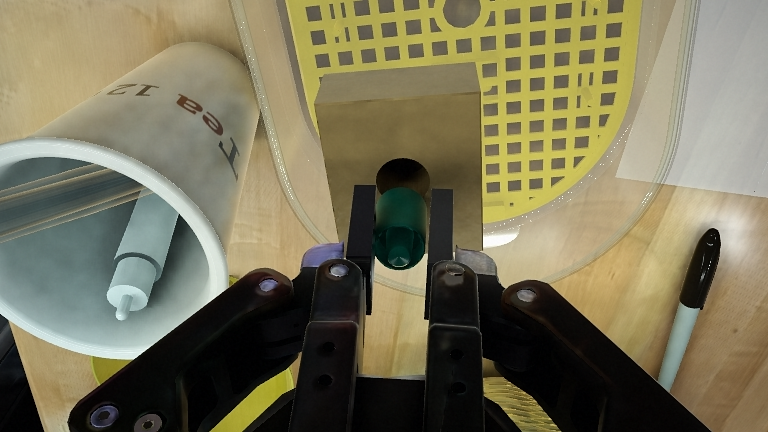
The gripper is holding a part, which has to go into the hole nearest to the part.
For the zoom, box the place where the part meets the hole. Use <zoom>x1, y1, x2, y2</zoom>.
<zoom>270, 60, 510, 300</zoom>
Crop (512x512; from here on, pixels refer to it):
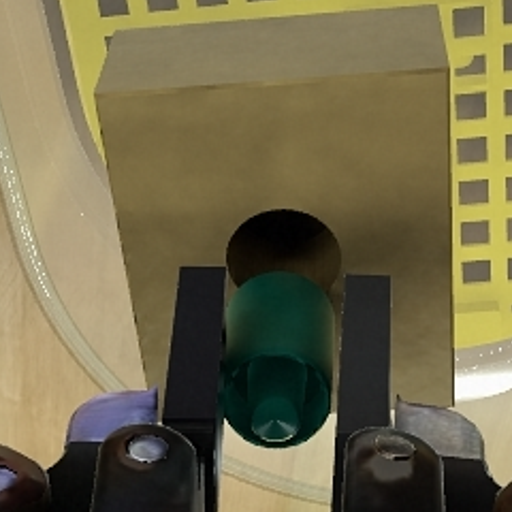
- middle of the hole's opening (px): (283, 259)
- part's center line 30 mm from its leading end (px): (276, 401)
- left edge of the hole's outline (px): (225, 256)
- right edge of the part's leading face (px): (335, 325)
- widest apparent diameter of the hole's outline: 116 px
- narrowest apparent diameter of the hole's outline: 98 px
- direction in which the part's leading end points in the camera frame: [0.04, -0.39, 0.92]
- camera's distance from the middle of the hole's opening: 22.6 cm
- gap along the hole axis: 7 mm
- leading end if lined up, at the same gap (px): (282, 281)
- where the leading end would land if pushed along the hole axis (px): (280, 300)
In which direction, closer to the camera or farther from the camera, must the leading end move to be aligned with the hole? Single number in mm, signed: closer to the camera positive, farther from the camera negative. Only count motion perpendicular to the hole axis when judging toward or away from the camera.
+8
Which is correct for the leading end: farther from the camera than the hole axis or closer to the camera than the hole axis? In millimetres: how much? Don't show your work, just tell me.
farther, 8 mm
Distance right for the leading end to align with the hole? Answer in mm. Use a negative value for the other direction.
0
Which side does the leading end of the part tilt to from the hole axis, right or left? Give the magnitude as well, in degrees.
0 degrees
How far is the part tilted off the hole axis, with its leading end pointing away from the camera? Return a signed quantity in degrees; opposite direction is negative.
+12
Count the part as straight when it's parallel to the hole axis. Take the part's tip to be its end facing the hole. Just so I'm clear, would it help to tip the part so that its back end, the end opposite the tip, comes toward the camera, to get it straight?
No
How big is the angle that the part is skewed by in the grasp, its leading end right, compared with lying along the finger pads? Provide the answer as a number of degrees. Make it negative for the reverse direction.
-1
